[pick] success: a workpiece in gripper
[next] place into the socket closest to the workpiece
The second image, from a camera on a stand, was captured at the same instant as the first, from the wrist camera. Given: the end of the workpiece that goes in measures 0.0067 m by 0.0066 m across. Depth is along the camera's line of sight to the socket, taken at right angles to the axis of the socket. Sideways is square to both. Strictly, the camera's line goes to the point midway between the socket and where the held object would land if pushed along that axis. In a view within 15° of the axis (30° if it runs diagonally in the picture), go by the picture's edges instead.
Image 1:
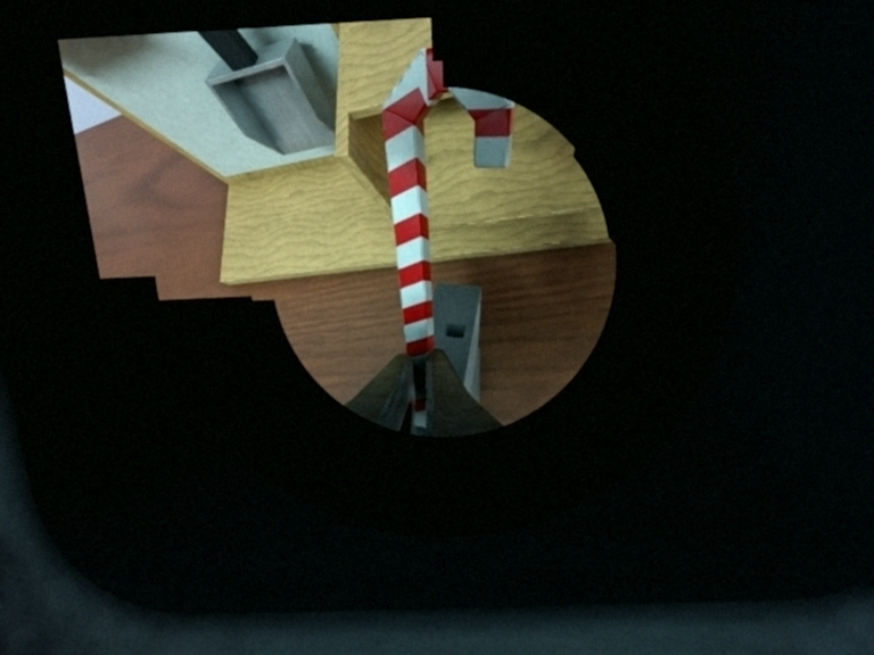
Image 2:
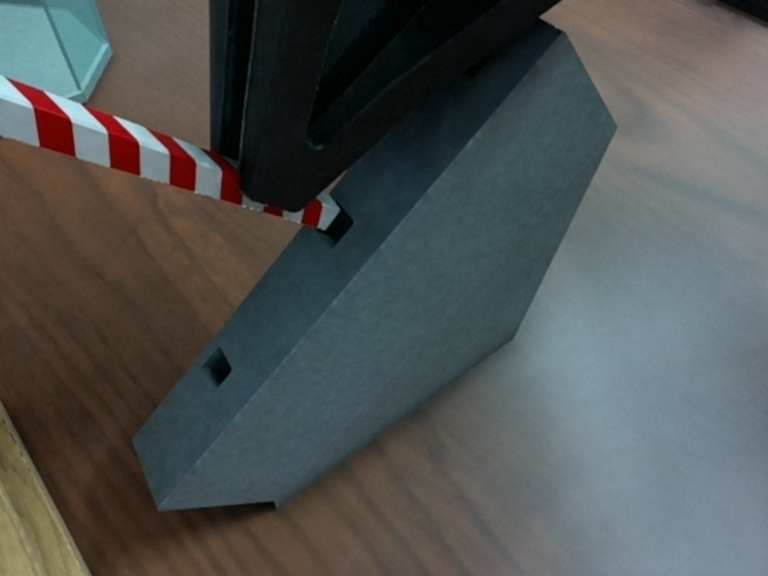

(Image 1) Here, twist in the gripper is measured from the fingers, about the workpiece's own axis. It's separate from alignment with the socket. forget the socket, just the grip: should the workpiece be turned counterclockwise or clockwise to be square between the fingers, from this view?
counterclockwise
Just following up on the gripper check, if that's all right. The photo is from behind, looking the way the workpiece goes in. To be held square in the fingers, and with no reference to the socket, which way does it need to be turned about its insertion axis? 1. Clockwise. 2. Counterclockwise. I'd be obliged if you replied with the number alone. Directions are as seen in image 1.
2
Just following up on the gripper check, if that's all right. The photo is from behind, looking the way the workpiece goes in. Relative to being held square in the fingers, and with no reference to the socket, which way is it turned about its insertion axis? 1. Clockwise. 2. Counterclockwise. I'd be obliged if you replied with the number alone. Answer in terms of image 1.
1
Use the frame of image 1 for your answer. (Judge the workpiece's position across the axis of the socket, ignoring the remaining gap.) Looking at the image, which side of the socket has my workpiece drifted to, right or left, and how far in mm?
Left, 2 mm
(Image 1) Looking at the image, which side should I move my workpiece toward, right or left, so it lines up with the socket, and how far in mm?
Right, 2 mm
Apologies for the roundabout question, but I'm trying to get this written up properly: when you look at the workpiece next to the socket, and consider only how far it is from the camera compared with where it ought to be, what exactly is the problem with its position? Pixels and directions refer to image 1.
It's too close to the camera
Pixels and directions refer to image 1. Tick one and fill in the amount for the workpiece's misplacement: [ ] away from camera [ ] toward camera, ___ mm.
Toward camera, 2 mm
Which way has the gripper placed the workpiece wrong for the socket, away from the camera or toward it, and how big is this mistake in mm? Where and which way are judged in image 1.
Toward the camera, 2 mm.
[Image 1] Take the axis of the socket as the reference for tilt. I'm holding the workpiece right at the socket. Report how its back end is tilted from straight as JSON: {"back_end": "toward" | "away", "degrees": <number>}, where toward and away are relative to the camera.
{"back_end": "away", "degrees": 7}
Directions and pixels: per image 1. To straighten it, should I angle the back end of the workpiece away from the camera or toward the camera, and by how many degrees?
Toward the camera, 7 degrees
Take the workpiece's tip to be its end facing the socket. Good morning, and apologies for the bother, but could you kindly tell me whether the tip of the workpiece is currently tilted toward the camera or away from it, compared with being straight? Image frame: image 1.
Toward
